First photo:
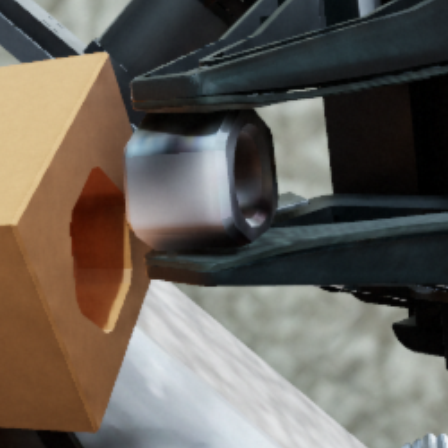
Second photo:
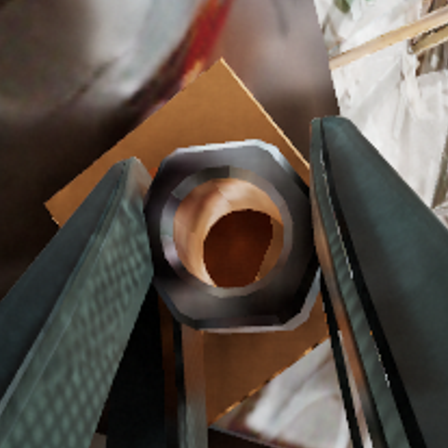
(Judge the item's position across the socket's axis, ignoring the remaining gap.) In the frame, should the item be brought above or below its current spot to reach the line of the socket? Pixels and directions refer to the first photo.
Below

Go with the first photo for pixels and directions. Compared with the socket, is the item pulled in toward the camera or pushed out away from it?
Pushed out

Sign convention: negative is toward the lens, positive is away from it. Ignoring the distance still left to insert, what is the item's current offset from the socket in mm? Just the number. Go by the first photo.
4

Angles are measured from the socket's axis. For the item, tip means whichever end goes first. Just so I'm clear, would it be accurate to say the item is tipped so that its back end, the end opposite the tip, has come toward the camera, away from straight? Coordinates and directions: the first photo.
Yes

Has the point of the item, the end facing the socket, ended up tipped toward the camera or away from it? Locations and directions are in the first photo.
Away from it
